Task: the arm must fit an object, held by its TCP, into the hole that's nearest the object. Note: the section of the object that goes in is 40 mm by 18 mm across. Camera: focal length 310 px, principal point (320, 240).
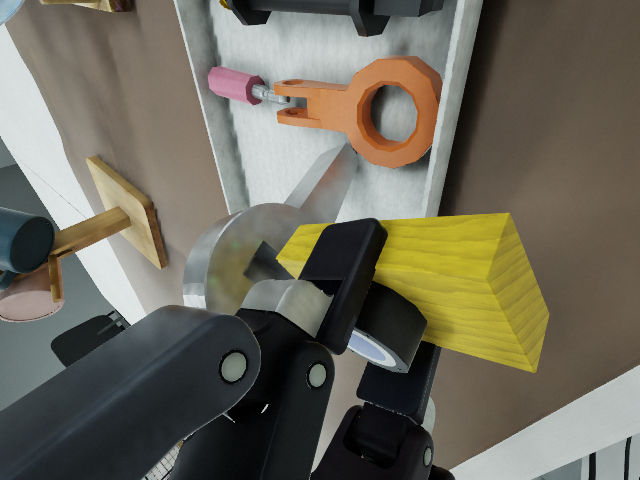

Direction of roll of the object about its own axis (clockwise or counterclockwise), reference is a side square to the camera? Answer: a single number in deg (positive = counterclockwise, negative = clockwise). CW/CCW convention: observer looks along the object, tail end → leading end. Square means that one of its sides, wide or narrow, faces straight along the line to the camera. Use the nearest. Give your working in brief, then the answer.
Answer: Across its leading end, its midline runs from (305, 289) to (327, 255)
Square to the camera, that would run from (314, 293) to (320, 251)
So it's rolled about 32° clockwise
=> -32
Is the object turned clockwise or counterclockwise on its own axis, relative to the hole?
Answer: clockwise
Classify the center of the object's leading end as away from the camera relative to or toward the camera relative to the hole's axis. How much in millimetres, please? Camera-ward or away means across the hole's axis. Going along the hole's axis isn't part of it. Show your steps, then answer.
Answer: Leading end at (317, 272), hole at (284, 281)
Gap along the axis ≈ 23.4 mm
Pushed straight in, it lands at (284, 274)
Its miss has a component of 0.5 px away from the camera
Scale that way ≈ 1.72 px/mm
Offset = 0.5 / 1.72 = 0.3 mm
=> away, 0.3 mm
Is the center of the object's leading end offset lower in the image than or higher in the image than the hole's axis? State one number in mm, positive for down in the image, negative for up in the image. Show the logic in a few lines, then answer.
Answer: Leading end at (317, 272), hole at (284, 281)
Gap along the axis ≈ 23.4 mm
Pushed straight in, it lands at (284, 274)
Its miss has a component of 7.5 px up in the image
Scale that way ≈ 2.12 px/mm
Offset = 7.5 / 2.12 = 3.5 mm
=> -3.5
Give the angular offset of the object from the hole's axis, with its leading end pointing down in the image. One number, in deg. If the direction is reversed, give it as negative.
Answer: -7
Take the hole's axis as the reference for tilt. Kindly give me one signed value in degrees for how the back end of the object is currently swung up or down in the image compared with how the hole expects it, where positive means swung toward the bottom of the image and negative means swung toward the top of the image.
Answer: +7°
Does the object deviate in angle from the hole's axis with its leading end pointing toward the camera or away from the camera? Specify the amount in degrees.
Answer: away, 2°
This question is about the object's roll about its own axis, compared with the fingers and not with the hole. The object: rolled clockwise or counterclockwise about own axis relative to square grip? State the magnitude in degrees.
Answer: clockwise, 1°
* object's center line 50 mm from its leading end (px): (424, 286)
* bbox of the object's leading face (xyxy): [274, 224, 351, 316]
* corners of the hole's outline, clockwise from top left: (263, 240), (318, 288), (303, 320), (242, 274)
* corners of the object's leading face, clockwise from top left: (300, 224), (351, 283), (332, 316), (274, 258)
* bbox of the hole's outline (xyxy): [242, 240, 318, 320]
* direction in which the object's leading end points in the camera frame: [-0.64, 0.00, 0.77]
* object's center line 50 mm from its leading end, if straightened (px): (427, 265)
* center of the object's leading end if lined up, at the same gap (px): (317, 280)
